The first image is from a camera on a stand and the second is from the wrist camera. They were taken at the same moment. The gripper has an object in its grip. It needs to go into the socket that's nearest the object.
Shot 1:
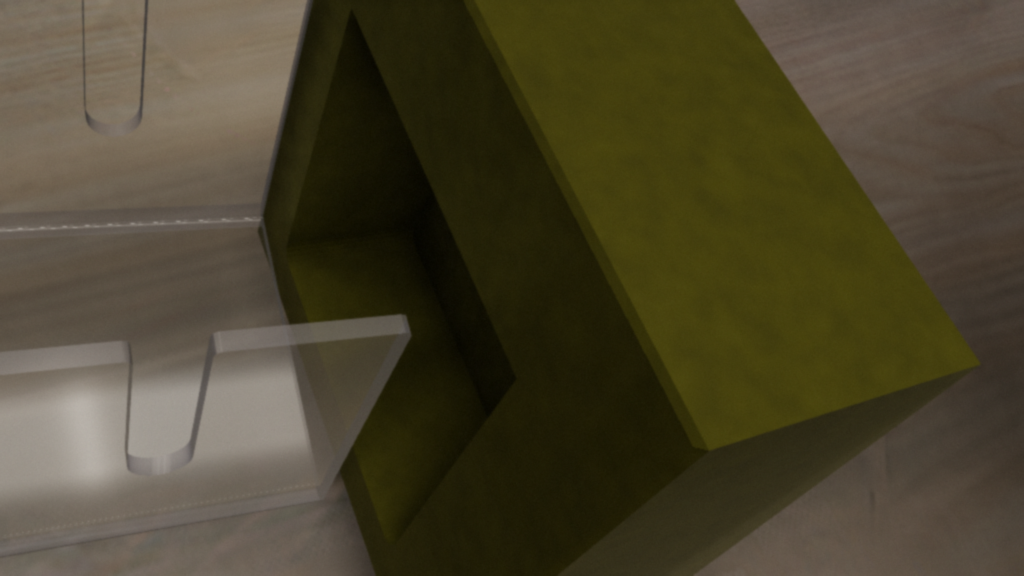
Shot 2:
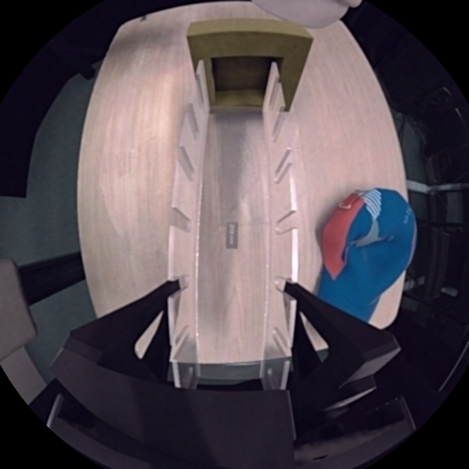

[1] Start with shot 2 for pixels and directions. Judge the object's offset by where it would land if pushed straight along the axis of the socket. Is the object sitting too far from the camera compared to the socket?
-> No

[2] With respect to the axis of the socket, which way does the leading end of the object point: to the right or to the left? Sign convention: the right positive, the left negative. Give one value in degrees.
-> 6

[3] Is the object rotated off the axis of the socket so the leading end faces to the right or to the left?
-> Right

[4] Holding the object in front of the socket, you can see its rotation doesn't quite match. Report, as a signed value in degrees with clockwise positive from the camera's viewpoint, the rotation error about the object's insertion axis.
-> +2 degrees

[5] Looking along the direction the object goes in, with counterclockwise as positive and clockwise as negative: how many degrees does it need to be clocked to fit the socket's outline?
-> 2°
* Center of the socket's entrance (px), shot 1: (372, 300)
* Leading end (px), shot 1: (317, 257)
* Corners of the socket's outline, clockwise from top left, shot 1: (351, 7), (516, 378), (389, 551), (284, 253)
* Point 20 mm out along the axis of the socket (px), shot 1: (259, 321)
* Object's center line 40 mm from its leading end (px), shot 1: (67, 273)
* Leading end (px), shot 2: (236, 85)
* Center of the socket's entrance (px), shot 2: (245, 82)
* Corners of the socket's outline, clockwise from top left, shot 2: (209, 57), (283, 57), (273, 104), (215, 106)
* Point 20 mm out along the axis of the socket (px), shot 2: (248, 93)
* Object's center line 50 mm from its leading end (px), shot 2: (235, 118)
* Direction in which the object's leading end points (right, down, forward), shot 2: [0.02, -0.99, 0.11]
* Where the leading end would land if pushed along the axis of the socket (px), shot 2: (236, 82)
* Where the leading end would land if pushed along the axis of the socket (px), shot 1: (354, 251)
